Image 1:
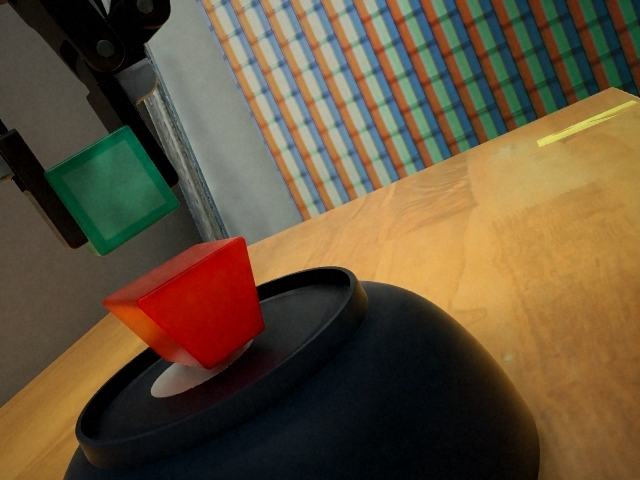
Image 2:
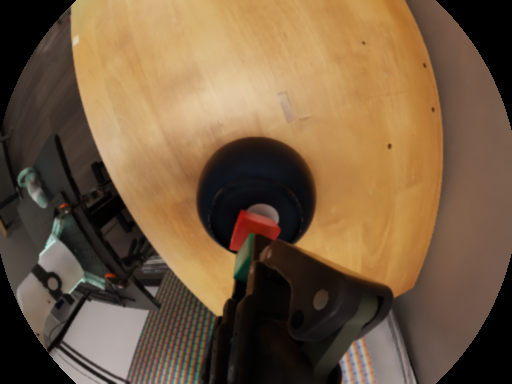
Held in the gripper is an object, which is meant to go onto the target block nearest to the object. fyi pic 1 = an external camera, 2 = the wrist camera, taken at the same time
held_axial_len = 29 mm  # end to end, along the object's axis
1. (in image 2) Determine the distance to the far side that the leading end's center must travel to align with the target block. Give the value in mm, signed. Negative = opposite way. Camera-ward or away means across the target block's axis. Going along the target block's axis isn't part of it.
2.5
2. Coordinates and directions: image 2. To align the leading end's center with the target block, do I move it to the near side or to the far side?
far side
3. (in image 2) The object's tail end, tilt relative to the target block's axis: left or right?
right
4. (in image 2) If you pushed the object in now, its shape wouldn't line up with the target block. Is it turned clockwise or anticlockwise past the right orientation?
It's turned clockwise past it.
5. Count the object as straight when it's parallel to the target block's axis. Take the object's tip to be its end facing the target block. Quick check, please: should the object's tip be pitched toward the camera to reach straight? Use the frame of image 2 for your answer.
Yes
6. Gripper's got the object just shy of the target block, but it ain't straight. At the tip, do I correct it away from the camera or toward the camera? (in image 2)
Toward
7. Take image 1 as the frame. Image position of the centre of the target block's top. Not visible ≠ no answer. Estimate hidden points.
(170, 268)
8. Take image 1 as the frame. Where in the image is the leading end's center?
(135, 231)
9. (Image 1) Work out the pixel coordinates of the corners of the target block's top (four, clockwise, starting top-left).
(100, 301), (196, 243), (243, 234), (135, 301)
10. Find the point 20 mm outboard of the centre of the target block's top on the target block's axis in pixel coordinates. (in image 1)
(139, 214)
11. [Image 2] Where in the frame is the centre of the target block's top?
(253, 240)
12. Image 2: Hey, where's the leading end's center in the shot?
(256, 249)
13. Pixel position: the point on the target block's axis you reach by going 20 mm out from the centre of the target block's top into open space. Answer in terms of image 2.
(253, 255)
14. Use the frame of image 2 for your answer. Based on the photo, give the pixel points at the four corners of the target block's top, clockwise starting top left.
(241, 217), (281, 230), (264, 259), (228, 249)
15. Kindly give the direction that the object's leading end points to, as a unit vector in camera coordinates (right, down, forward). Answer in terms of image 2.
[-0.02, -0.34, 0.94]
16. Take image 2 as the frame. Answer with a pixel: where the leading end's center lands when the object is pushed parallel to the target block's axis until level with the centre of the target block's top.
(256, 238)
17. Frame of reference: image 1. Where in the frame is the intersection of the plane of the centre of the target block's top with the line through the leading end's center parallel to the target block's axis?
(159, 274)
